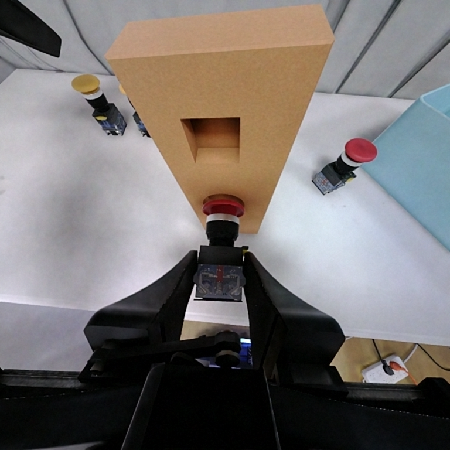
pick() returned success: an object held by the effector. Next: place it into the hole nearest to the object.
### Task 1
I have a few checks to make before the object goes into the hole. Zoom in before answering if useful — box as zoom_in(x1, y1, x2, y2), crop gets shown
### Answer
zoom_in(170, 150, 370, 350)
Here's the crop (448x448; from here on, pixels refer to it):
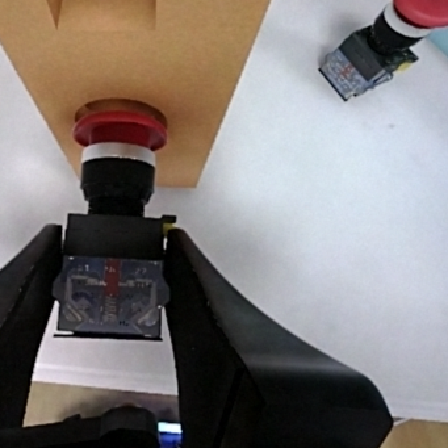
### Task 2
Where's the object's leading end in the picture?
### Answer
(120, 126)
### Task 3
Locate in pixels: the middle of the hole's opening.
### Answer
(120, 124)
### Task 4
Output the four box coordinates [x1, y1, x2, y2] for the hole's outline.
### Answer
[74, 98, 167, 144]
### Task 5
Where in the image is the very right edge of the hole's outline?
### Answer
(167, 128)
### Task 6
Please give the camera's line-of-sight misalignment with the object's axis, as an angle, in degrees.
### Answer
67°
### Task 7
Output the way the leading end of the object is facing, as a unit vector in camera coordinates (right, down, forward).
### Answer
[0.05, -0.96, 0.28]
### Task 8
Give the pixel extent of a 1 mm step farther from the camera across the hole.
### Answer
1.1
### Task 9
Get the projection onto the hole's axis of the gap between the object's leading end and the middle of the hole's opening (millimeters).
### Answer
4 mm
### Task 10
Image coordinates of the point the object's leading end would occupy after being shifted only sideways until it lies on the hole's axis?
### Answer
(120, 132)
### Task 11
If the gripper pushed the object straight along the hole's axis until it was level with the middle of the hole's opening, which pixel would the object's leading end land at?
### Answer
(121, 117)
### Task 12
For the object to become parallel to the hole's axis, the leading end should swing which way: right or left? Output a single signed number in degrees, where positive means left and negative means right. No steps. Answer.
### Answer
-1
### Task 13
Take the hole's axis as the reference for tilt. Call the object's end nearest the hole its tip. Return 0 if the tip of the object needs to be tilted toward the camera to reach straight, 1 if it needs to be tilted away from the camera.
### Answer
1
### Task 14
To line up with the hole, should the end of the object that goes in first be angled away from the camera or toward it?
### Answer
away
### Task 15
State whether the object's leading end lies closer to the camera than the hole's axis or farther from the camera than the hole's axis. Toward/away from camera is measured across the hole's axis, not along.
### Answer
closer
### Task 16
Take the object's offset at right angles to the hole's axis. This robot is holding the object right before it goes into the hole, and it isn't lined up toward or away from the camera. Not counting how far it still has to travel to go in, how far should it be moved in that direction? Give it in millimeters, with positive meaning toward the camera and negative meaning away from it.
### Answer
-5 mm
